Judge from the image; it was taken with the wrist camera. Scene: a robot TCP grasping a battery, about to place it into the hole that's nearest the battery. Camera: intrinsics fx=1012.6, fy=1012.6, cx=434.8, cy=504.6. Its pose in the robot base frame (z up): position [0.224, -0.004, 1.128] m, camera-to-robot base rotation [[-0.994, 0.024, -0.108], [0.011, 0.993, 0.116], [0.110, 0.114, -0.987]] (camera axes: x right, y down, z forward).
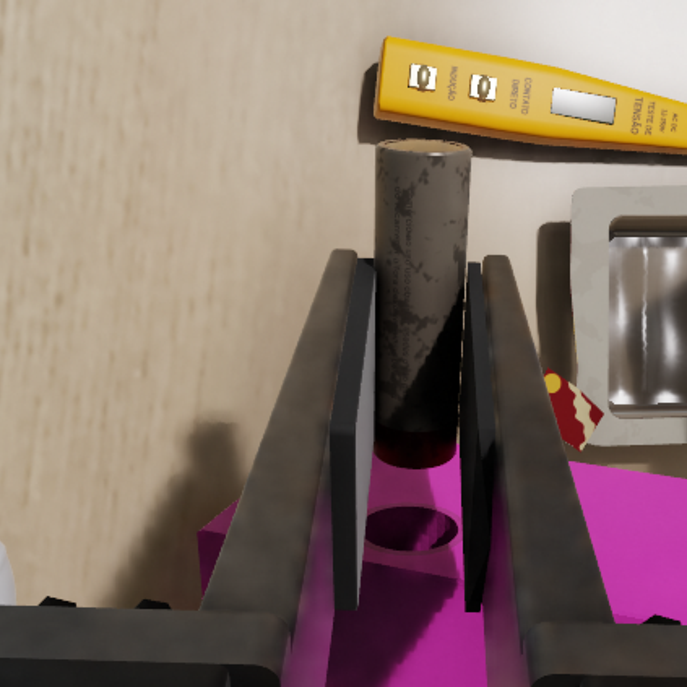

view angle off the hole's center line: 63 degrees
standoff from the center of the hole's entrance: 14 mm
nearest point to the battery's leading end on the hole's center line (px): [410, 454]
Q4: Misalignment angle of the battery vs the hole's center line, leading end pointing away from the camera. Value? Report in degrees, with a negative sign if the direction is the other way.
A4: 2
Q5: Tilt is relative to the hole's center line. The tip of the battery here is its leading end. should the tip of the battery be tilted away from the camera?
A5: no
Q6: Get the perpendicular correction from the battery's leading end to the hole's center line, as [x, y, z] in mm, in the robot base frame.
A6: [0.5, -0.7, -1.9]
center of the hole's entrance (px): [409, 527]
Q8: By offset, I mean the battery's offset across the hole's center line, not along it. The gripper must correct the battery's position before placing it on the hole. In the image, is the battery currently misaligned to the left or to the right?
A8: To the right
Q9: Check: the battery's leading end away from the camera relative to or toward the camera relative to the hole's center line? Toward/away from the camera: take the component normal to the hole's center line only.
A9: toward
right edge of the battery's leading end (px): [454, 460]
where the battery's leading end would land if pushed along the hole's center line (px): [412, 533]
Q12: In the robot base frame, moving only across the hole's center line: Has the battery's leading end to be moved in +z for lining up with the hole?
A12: no
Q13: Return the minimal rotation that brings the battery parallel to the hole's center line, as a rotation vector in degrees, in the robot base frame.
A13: [2, 0, 0]
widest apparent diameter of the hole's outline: 98 px
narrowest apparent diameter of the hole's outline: 45 px
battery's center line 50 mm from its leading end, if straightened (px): [419, 145]
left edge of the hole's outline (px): [359, 526]
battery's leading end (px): [414, 459]
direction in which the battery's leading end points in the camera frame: [-0.04, 0.89, 0.46]
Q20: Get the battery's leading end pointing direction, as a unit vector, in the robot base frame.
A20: [0.01, 0.93, -0.36]
